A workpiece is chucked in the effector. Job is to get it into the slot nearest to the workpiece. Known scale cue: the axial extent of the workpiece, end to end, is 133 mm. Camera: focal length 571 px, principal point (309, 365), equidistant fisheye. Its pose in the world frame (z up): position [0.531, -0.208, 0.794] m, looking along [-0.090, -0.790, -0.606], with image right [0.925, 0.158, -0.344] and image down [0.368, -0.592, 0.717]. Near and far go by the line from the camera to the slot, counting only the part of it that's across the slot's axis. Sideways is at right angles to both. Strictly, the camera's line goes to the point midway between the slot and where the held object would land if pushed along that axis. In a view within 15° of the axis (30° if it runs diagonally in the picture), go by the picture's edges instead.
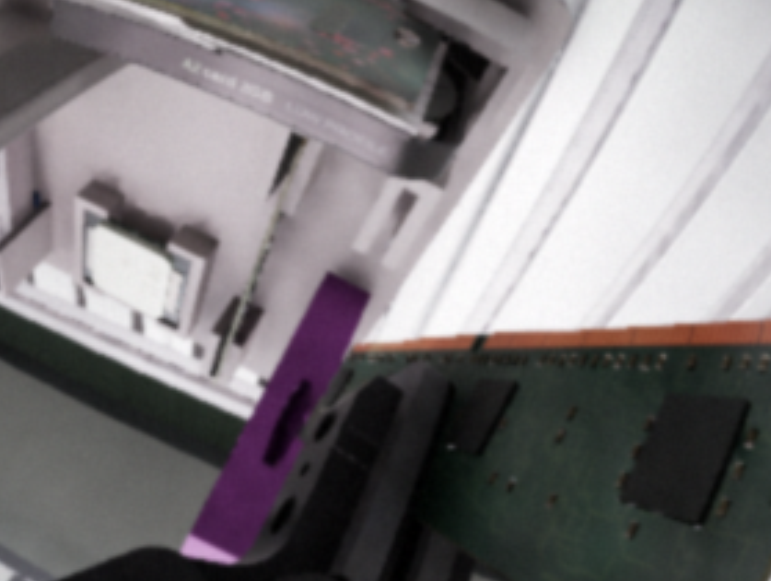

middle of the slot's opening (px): (290, 421)
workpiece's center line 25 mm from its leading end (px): (353, 397)
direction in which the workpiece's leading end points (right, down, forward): [-0.22, -0.01, 0.98]
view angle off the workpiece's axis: 15°
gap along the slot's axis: 26.9 mm
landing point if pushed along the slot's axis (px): (298, 432)
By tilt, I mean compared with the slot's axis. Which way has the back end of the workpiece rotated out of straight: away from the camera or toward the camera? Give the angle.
Toward the camera, 31°
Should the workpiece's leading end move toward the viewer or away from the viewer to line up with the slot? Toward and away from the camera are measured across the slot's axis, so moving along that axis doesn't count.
away
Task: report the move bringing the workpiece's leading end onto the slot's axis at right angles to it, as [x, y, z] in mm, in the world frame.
[-4.0, 0.7, -2.5]
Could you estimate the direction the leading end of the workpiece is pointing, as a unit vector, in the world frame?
[-0.29, -0.80, -0.52]
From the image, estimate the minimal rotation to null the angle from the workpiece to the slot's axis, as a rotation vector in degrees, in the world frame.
[-31, 5, 9]
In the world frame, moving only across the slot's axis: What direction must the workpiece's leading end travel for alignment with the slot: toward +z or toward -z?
-z
